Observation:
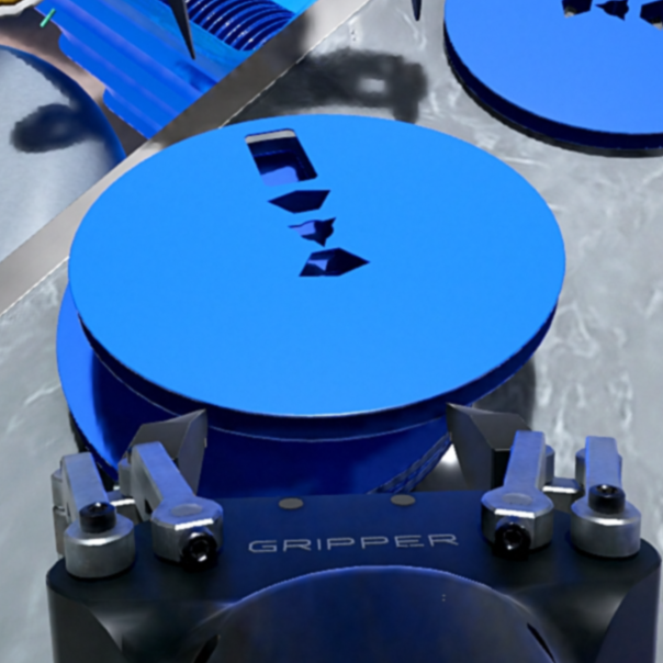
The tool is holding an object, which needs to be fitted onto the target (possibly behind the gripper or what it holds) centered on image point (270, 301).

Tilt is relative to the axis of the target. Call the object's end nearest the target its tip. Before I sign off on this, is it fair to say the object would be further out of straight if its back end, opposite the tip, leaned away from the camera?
Yes
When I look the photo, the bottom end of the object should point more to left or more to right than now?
right
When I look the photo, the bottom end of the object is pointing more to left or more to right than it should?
left
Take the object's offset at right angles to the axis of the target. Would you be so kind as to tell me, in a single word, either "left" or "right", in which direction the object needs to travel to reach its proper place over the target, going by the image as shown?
left
